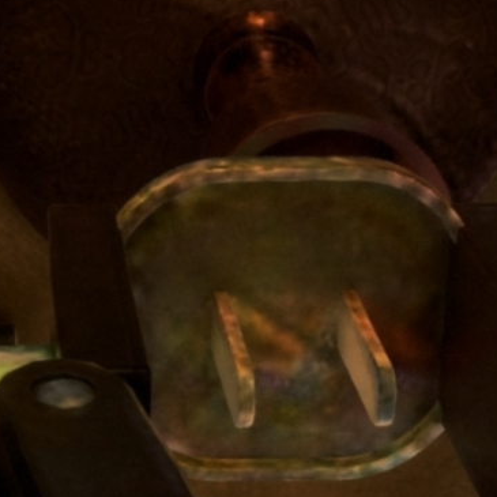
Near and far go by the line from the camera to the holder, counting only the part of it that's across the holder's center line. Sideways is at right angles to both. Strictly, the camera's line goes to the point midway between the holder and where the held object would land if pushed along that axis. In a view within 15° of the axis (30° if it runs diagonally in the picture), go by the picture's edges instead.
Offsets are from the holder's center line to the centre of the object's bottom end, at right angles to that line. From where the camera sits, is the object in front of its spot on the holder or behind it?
in front

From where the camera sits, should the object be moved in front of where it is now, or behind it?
behind

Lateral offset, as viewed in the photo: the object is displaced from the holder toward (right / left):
Left

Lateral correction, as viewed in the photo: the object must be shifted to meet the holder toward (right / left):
Right

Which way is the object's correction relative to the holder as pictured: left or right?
Right

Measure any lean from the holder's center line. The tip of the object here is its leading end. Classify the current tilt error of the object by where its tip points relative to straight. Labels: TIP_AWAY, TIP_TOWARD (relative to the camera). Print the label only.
TIP_TOWARD

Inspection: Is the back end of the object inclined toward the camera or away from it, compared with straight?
The back end is inclined 3.3° away from the camera.
